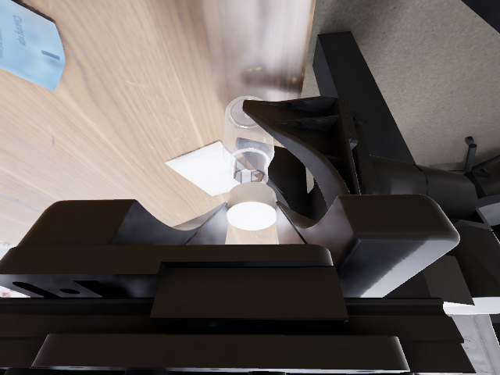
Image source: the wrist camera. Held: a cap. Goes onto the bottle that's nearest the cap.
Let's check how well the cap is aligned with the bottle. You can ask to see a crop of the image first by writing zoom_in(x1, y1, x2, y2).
zoom_in(190, 140, 290, 240)
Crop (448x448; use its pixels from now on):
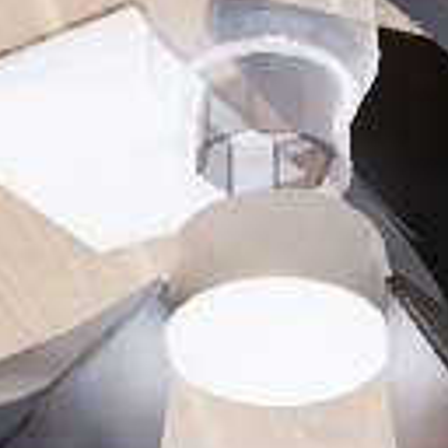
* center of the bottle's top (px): (264,166)
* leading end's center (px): (278,260)
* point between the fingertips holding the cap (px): (271,295)
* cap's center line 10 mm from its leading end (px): (277,307)
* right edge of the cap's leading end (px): (385,260)
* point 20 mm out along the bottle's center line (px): (265,261)
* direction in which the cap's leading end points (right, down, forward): [0.01, -0.75, 0.66]
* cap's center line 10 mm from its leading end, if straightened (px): (278,313)
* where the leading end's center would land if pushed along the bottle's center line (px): (276,157)

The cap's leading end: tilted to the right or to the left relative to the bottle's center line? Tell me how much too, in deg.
1° right

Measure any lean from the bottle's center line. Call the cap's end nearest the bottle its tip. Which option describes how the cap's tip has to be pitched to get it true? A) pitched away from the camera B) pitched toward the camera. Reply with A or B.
B

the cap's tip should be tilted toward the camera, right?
yes

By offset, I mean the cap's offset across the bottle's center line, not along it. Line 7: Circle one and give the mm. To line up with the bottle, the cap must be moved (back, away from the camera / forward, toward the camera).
Back, away from the camera, 3 mm

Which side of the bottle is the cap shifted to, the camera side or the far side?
The camera side, 3 mm.
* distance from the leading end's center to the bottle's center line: 4 mm
